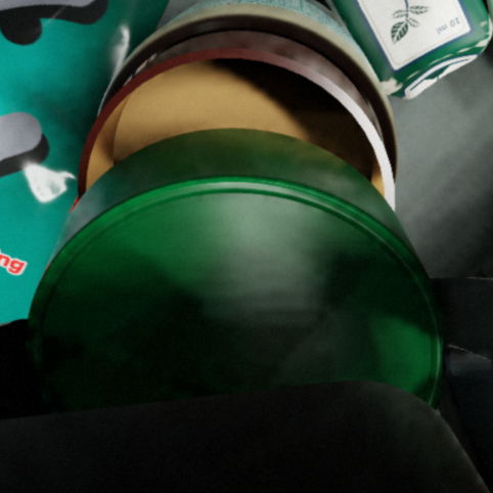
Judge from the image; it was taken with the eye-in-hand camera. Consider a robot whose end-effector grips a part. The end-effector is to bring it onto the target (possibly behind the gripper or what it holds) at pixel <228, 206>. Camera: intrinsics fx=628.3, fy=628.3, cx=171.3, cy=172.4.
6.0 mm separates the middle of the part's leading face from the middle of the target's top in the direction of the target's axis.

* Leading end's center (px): (229, 298)
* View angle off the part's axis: 33°
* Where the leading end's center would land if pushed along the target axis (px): (232, 281)
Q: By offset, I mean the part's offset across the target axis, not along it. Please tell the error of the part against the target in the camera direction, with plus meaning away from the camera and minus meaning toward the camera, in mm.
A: +16 mm
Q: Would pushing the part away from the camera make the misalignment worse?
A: Yes
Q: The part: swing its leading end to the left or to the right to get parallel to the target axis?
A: Right
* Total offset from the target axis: 16 mm
